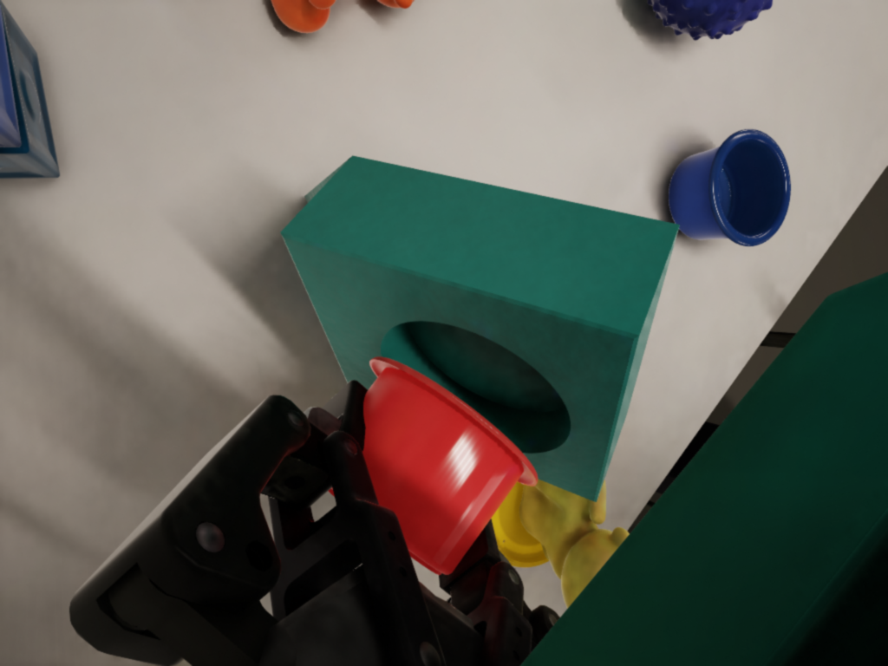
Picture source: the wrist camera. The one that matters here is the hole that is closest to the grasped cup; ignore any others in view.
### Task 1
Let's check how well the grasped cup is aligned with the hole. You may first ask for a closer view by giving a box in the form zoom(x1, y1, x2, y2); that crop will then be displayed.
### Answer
zoom(270, 230, 600, 560)
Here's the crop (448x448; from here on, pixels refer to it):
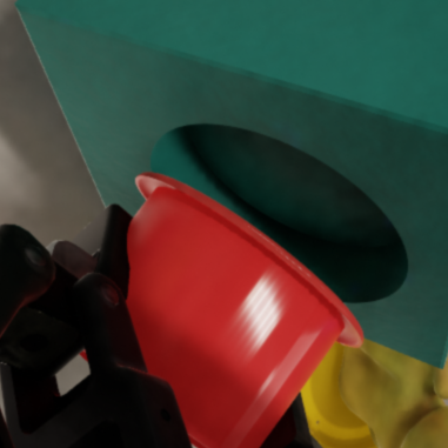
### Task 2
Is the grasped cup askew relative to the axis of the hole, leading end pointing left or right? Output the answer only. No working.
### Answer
right
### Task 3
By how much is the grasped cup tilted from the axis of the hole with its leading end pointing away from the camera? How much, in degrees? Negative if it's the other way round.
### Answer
-15
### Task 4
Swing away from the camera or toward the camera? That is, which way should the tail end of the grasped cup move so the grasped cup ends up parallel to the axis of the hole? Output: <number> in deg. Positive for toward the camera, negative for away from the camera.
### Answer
15
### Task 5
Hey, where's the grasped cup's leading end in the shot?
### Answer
[250, 254]
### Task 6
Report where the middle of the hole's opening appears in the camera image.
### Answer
[272, 221]
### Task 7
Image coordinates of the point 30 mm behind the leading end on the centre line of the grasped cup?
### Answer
[179, 352]
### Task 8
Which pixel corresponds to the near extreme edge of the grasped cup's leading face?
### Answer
[259, 226]
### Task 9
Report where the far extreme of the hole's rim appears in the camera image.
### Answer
[245, 270]
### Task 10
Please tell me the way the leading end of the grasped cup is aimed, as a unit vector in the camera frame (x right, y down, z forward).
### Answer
[0.59, -0.76, 0.27]
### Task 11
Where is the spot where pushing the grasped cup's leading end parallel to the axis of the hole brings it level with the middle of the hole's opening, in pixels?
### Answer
[269, 219]
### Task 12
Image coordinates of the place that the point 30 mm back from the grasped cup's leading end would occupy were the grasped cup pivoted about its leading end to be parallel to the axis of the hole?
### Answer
[195, 357]
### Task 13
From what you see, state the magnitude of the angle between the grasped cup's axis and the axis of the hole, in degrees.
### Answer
16 degrees
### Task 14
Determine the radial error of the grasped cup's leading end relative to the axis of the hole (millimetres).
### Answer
0.8 mm
